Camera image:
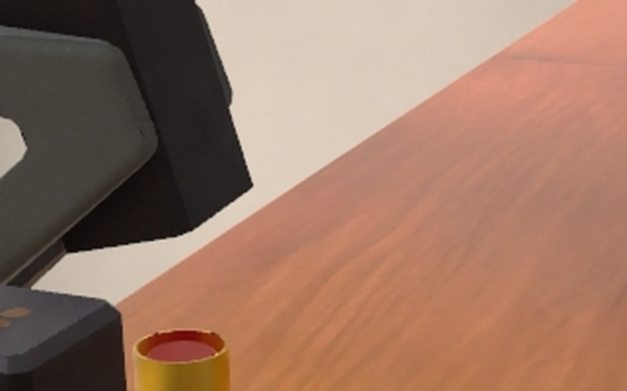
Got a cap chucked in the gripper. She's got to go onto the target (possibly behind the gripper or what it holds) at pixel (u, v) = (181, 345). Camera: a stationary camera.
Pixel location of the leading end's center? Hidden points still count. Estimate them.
(160, 218)
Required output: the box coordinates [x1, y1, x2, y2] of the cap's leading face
[57, 182, 259, 255]
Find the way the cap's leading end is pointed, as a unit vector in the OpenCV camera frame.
[0.27, 0.90, 0.36]
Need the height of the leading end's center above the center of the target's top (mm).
17.3 mm
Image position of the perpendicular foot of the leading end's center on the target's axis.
(174, 224)
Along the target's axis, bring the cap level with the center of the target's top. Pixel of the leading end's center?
(167, 338)
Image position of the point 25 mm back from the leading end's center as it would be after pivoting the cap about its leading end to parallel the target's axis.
(149, 31)
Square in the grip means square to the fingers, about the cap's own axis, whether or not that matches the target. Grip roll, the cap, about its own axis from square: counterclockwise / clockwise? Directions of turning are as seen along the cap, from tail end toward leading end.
clockwise
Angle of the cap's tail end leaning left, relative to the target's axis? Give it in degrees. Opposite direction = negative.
+15
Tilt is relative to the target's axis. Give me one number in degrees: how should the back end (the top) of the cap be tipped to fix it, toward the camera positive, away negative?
+4°
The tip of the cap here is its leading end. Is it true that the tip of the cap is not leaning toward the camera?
No
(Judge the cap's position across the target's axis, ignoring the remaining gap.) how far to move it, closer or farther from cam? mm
closer, 3.2 mm
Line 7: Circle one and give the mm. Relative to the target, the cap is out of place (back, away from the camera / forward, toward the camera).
Back, away from the camera, 3.2 mm
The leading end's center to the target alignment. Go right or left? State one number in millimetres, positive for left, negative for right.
-1.8
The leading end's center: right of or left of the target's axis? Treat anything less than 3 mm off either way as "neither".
neither
